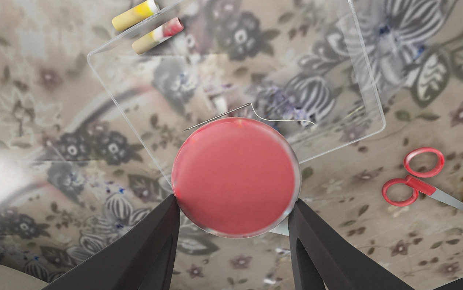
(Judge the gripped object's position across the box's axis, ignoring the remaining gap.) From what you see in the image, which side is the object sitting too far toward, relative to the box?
The left
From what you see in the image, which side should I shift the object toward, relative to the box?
The right
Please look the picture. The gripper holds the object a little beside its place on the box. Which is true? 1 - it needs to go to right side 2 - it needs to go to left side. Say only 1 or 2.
1
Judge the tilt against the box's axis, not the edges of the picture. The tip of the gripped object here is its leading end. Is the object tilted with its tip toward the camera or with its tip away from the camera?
It's tilted 7° with its tip away from the camera.
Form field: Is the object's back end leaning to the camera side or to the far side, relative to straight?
The back end leans 7° to the camera side.
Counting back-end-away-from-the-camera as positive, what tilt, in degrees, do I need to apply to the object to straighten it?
7 degrees
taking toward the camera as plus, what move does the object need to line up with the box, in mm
+25.7 mm
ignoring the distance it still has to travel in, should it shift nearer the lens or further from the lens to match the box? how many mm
nearer the lens, 25.7 mm
